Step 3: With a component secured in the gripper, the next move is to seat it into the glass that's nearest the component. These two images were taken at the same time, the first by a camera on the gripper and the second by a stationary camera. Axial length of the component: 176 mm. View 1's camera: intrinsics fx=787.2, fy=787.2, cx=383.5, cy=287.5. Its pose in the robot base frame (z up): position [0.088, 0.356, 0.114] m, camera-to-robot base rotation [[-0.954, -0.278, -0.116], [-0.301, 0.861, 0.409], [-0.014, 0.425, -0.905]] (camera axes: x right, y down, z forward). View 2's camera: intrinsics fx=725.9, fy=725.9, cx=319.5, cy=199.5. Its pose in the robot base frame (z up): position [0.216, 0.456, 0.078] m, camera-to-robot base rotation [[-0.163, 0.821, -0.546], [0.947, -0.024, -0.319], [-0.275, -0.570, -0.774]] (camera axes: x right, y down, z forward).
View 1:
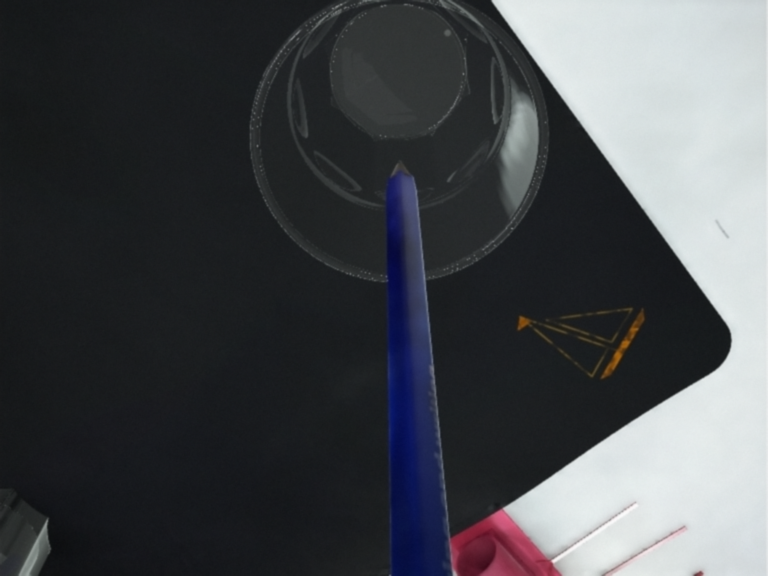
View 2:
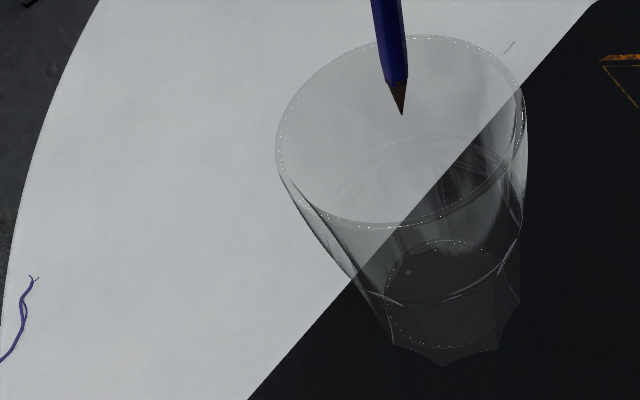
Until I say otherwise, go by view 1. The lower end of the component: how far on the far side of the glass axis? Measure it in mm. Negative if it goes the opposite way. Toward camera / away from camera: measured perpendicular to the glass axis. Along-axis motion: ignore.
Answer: +2.9
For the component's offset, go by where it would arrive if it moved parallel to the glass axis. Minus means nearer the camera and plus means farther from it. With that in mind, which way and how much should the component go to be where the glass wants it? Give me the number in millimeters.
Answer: -2.9 mm
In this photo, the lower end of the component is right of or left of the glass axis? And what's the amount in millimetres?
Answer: right, 0.2 mm
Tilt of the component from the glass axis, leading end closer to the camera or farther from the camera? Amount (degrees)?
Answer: closer, 5.4 degrees
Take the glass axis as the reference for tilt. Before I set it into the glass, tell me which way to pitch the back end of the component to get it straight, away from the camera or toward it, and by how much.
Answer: Toward the camera by 5.4°
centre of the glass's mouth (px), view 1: (398, 148)
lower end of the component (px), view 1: (399, 160)
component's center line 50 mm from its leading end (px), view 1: (404, 250)
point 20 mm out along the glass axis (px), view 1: (399, 170)
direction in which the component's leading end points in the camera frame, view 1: [0.00, -0.51, 0.86]
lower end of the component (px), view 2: (401, 114)
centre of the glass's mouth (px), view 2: (394, 122)
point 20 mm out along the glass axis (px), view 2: (380, 76)
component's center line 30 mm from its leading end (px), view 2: (390, 38)
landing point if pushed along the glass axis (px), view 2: (402, 118)
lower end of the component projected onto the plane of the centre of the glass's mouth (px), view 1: (399, 158)
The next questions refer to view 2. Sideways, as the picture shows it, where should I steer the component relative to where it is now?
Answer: Further left
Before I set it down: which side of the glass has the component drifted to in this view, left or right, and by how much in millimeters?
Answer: Right, 2.9 millimeters
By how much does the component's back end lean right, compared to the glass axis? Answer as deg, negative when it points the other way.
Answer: +5.4
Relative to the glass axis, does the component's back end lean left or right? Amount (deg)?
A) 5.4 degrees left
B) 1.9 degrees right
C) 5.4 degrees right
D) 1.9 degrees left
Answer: C
